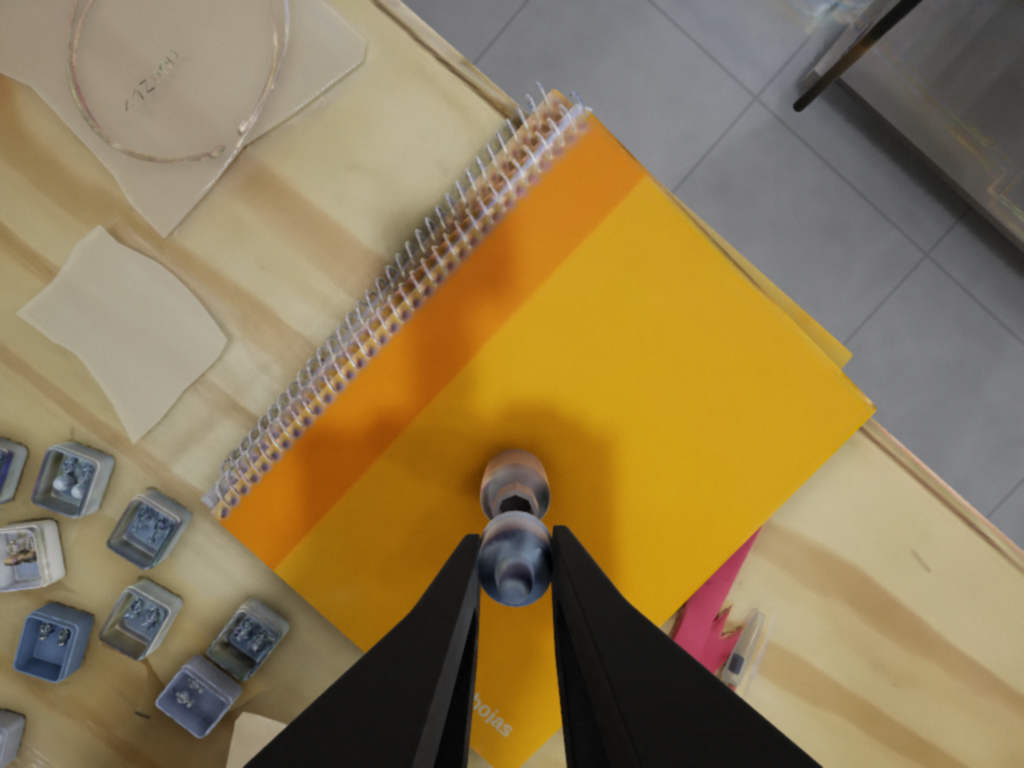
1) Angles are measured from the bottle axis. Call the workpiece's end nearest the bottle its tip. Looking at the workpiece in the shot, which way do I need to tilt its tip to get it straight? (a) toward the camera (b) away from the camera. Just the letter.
a
